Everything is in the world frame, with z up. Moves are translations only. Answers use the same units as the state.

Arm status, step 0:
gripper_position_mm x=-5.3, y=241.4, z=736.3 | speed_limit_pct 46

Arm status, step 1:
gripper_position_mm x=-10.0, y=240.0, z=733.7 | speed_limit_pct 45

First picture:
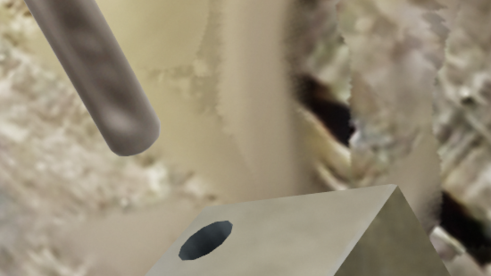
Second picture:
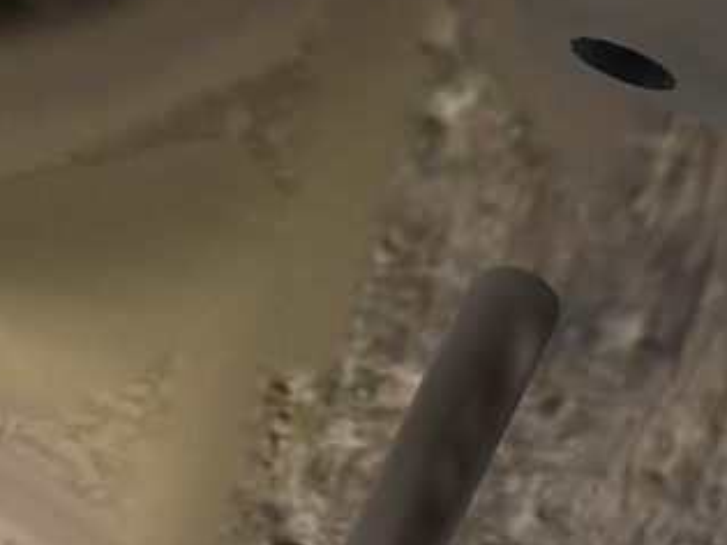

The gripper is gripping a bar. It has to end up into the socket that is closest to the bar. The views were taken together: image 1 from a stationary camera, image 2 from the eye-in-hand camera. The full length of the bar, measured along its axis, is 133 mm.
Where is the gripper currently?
x=-10.0, y=240.0, z=733.7

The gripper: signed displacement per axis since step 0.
x=-4.7, y=-1.4, z=-2.6
